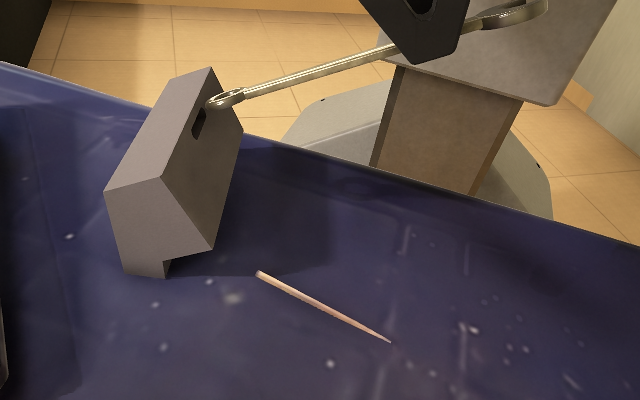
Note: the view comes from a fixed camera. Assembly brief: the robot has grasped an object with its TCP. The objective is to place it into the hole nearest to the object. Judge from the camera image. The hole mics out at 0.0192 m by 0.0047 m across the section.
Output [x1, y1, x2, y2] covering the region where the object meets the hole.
[140, 0, 370, 230]
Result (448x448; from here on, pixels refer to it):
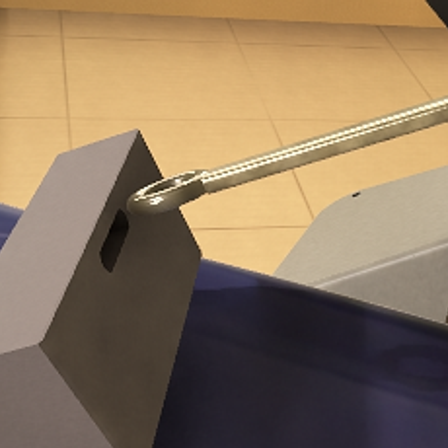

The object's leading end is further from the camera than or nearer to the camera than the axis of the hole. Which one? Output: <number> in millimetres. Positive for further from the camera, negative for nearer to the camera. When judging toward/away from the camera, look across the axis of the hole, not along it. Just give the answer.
+7.3

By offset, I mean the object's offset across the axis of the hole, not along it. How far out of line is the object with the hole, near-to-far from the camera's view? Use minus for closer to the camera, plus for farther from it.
+7.3 mm

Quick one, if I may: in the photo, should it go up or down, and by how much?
Down, 5.5 mm

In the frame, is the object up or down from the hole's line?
It's up from the line in the frame.

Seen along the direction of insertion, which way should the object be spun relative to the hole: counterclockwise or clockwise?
It should be spun counterclockwise.

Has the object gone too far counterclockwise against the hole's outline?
No

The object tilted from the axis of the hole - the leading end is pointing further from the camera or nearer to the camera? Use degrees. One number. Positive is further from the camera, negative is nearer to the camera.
+1

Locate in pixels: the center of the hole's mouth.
(115, 239)

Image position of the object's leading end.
(130, 204)

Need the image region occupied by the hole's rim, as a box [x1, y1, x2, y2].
[100, 209, 128, 272]

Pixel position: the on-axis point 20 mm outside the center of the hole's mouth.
(209, 212)

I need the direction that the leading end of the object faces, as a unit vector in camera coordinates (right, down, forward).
[-0.95, 0.22, 0.23]

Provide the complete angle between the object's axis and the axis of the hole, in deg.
1 degree
